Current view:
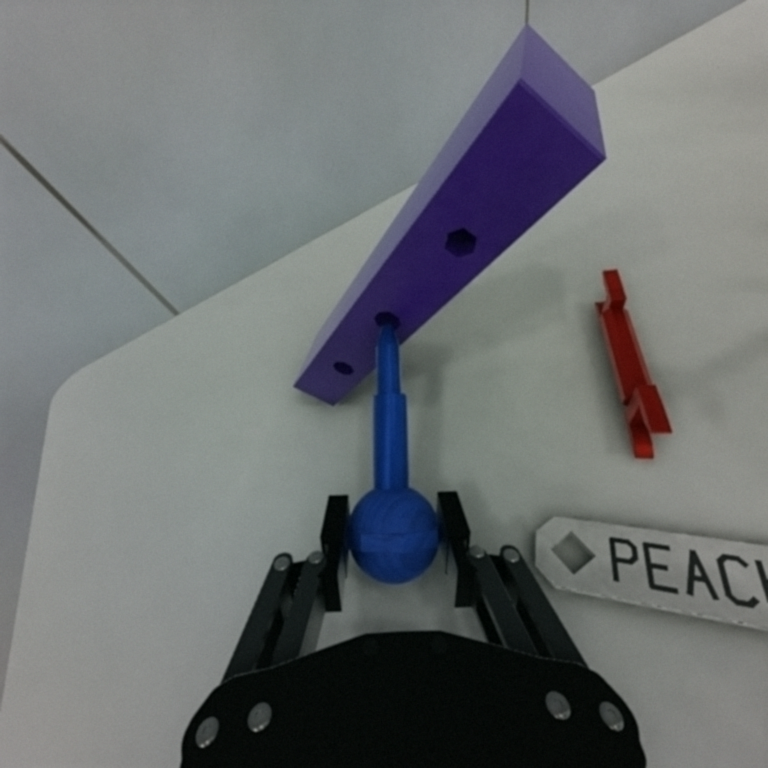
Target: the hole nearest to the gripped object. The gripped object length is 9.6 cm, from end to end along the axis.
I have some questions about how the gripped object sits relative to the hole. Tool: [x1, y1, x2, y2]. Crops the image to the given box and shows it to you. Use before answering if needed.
[320, 280, 450, 410]
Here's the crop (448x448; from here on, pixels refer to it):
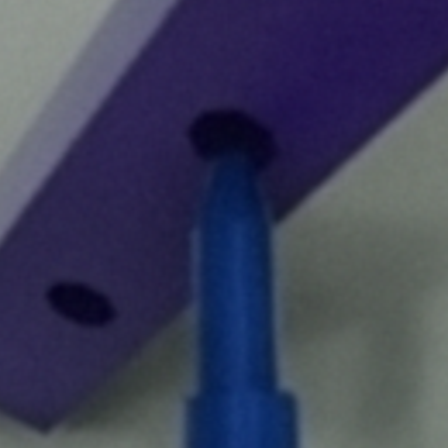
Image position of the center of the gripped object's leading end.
[232, 157]
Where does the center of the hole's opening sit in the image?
[232, 142]
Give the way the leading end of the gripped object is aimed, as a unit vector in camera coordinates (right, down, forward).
[-0.03, -0.98, 0.18]
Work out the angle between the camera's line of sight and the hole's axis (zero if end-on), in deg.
48
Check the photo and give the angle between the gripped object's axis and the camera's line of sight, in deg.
71
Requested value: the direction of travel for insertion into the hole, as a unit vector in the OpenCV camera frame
[0.24, -0.81, 0.53]
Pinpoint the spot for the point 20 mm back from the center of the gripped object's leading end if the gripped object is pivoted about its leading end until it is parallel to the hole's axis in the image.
[188, 290]
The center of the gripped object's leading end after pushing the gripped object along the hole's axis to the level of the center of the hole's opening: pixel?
[233, 151]
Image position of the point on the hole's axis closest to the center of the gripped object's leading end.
[230, 148]
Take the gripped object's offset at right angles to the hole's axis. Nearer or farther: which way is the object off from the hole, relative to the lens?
Farther
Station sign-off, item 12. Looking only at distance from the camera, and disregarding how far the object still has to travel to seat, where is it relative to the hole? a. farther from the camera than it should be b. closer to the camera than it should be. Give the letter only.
a
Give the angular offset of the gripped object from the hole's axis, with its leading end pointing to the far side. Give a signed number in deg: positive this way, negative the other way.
-21
